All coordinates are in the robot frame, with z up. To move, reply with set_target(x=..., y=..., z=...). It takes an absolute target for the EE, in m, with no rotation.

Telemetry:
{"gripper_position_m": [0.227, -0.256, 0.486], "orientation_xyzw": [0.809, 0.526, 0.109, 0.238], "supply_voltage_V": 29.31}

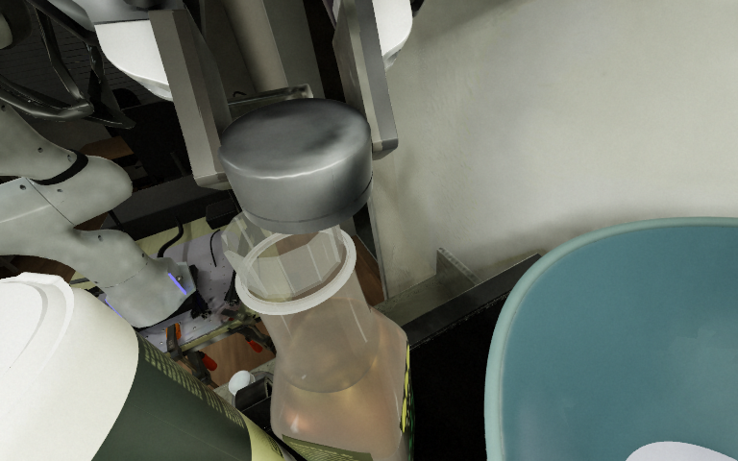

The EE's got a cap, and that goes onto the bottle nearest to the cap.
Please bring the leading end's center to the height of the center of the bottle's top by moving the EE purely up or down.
set_target(x=0.227, y=-0.256, z=0.480)

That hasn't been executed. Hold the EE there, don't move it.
set_target(x=0.227, y=-0.256, z=0.486)

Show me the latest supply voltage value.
29.31 V
